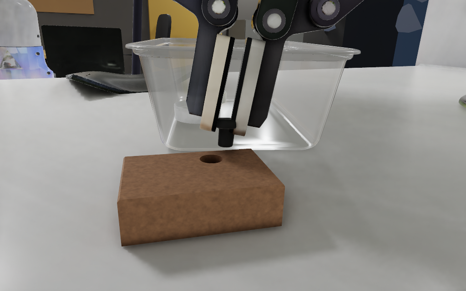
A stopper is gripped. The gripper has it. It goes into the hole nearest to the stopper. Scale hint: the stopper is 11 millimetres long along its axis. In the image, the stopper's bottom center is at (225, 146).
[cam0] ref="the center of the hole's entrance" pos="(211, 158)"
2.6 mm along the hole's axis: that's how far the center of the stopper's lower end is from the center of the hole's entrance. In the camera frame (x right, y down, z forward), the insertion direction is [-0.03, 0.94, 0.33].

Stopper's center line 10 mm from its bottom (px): (227, 121)
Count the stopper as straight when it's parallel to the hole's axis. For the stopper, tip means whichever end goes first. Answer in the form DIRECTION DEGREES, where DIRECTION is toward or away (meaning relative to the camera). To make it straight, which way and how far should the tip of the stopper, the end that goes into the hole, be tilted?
away 8.4
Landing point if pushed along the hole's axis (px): (225, 152)
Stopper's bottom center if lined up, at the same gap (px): (211, 152)
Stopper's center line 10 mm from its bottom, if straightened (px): (225, 122)
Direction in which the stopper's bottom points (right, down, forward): [-0.09, 0.98, 0.19]
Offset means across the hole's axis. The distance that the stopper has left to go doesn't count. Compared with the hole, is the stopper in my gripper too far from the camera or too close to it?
It's too far from the camera.
